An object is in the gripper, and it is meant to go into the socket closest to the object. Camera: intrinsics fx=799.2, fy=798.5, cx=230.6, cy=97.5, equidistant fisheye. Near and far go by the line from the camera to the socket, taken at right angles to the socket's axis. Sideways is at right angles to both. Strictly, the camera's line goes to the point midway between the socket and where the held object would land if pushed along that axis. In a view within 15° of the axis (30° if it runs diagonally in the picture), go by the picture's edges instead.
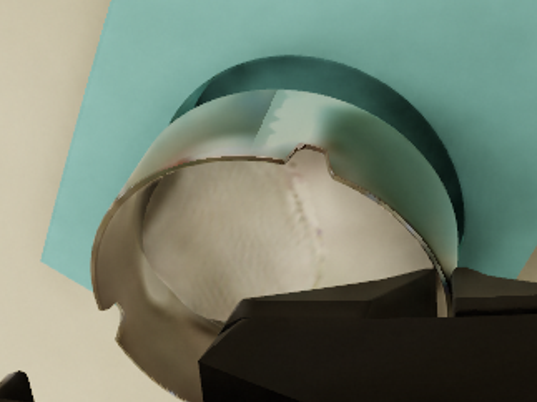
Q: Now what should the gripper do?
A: Tilt the object's back end 10 degrees left and 5 degrees towards the camera, pivoting on its leading end. Then guide it straight in.
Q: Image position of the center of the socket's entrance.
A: [301, 213]
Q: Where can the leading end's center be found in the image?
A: [291, 233]
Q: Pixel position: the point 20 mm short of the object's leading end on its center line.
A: [274, 285]
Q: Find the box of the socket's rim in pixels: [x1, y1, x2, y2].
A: [154, 56, 464, 349]
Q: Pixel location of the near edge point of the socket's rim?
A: [386, 84]
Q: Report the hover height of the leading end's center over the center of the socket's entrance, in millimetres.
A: 10.2 mm
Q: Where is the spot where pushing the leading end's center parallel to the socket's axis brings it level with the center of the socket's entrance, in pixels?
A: [303, 216]
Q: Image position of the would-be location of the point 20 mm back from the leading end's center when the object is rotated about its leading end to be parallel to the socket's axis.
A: [265, 272]
